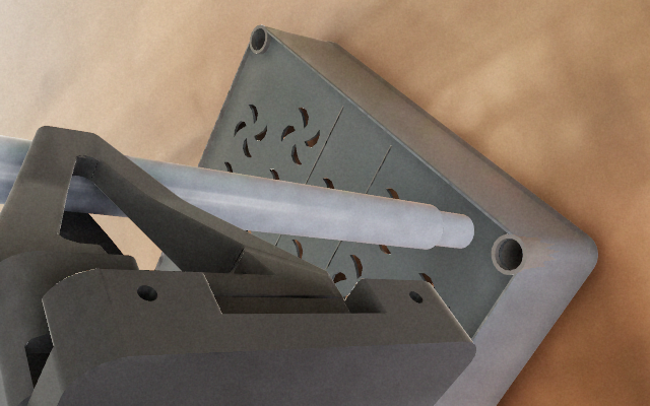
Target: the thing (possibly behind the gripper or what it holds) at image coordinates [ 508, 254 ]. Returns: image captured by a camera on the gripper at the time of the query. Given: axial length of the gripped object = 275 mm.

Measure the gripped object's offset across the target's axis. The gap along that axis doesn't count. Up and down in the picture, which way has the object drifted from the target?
Up

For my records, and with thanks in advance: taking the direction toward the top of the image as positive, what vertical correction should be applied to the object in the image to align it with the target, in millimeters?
-8.7 mm

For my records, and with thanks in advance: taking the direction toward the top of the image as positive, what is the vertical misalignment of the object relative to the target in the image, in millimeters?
+8.7 mm

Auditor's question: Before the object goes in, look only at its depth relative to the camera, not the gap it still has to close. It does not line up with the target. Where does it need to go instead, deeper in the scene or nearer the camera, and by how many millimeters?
Deeper in the scene, 3.1 mm

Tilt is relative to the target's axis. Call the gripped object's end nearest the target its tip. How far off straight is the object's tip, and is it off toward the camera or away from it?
5.9°, toward the camera

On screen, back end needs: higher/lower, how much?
Lower, 4.2°

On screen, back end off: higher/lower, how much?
Higher, 4.2°

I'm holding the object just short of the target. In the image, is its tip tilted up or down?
Down
